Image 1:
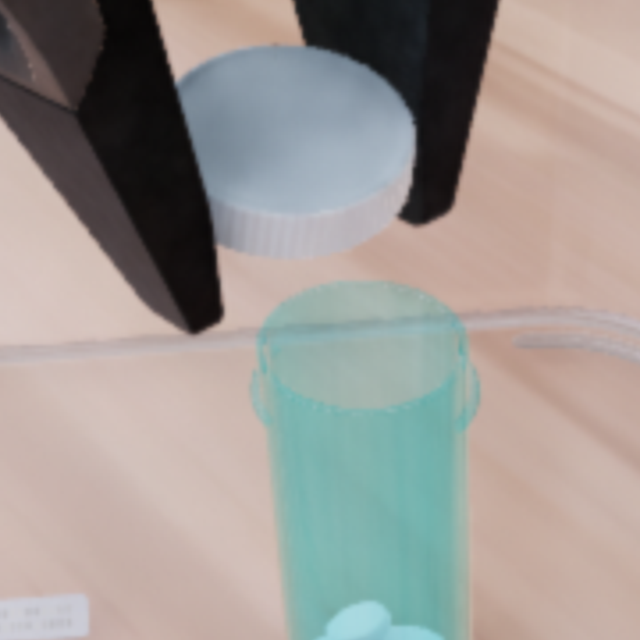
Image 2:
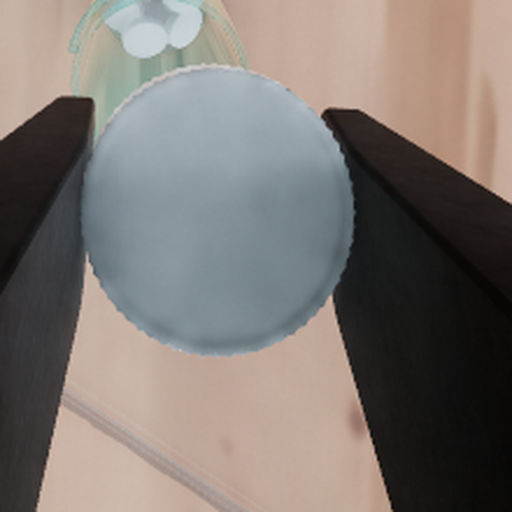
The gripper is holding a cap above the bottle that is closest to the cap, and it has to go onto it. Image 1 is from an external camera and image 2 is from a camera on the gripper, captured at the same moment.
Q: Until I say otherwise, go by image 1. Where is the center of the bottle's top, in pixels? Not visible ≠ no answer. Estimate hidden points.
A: (360,343)
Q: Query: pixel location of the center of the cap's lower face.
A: (280,169)
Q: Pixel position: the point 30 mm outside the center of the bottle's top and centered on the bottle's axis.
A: (348,121)
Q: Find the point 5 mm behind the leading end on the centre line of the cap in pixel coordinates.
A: (283,135)
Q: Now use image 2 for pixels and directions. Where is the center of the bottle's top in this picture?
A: (160,81)
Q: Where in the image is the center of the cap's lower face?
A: (212,196)
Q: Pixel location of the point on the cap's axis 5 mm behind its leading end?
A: (216,206)
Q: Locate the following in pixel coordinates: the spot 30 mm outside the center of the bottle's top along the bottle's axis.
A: (167,165)
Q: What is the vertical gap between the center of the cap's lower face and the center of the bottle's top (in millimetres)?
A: 23.5 mm
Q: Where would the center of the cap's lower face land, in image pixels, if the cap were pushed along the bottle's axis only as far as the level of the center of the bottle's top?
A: (198,124)
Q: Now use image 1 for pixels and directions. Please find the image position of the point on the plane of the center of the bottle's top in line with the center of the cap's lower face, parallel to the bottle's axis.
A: (294,337)
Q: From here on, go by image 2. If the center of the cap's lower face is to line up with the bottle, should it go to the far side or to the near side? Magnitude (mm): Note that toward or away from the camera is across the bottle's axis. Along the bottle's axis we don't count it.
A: Near side, 6.1 mm
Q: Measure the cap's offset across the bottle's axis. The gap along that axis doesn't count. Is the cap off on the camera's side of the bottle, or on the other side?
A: the other side
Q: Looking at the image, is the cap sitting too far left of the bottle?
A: No
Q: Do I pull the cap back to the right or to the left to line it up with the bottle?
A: left
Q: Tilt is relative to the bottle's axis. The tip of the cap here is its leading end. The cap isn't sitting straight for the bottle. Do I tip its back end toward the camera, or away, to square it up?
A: Away
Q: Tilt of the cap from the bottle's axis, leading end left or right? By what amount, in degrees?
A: Left, 2°
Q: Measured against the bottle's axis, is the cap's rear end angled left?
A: No
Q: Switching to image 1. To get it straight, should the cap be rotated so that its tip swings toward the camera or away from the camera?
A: Toward the camera
